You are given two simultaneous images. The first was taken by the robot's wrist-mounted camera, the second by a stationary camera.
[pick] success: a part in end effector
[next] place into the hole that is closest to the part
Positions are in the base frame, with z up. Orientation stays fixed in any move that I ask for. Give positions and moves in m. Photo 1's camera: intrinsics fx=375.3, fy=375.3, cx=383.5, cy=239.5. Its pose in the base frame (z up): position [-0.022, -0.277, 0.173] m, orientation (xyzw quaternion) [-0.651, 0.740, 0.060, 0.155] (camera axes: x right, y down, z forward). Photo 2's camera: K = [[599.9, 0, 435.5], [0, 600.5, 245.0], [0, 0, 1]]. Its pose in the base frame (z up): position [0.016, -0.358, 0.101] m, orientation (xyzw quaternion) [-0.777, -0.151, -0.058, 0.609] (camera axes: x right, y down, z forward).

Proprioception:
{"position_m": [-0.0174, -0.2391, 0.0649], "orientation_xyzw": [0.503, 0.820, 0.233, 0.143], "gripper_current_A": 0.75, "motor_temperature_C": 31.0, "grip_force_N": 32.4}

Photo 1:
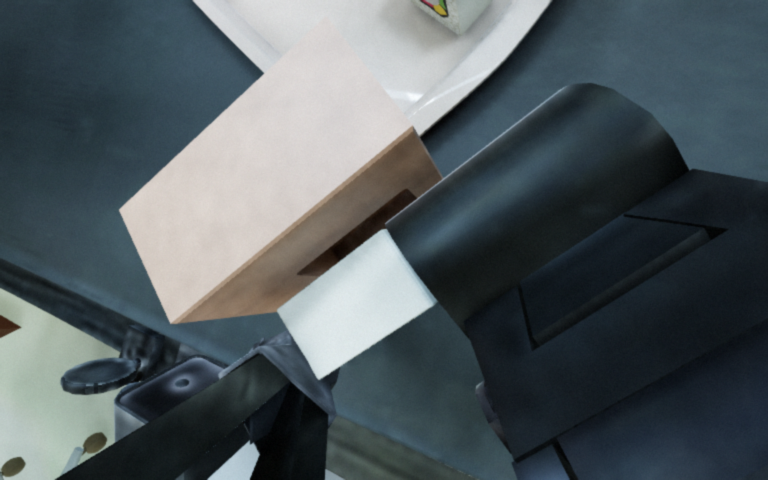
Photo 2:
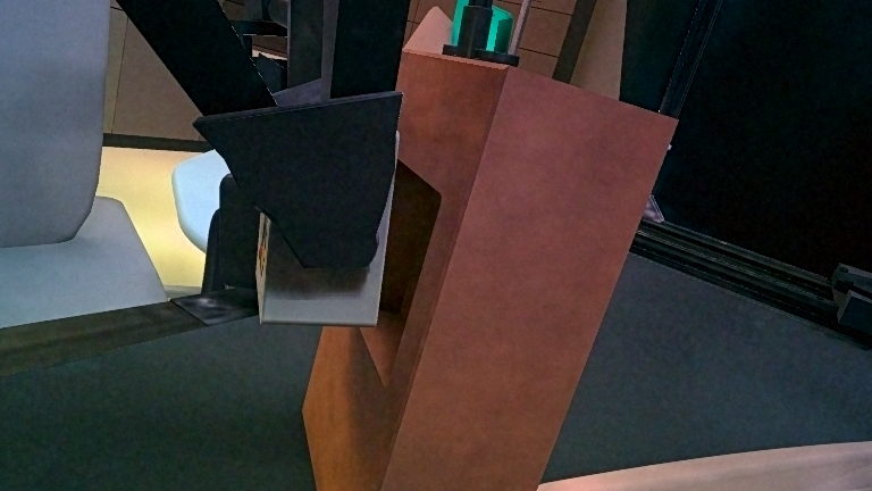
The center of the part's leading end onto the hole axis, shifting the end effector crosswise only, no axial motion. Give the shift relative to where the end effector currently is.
[0.0033, -0.0061, -0.0066]
